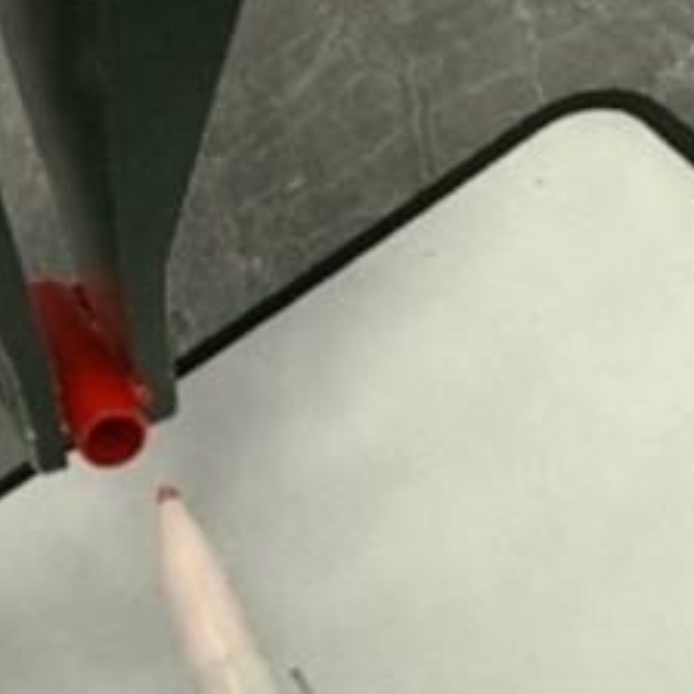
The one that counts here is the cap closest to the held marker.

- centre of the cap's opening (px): x=113, y=440
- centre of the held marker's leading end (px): x=163, y=486
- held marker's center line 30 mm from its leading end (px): x=223, y=659
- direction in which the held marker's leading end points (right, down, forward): [-0.31, -0.54, 0.78]
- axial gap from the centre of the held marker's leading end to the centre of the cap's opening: 5.3 mm
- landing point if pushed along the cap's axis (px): x=150, y=464
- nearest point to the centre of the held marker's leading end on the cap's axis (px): x=125, y=463

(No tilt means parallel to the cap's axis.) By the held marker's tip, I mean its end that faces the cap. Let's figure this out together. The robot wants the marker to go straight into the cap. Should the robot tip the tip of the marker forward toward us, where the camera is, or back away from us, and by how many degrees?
Back away from us, 6 degrees.

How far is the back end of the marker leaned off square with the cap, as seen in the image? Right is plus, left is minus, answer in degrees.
-8°

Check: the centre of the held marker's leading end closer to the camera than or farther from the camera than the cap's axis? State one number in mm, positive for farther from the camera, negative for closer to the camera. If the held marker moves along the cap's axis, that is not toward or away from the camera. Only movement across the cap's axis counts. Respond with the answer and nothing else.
7.4

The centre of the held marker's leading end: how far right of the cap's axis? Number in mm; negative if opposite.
3.1

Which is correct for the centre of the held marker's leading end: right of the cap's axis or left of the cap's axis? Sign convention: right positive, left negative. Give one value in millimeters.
3.1
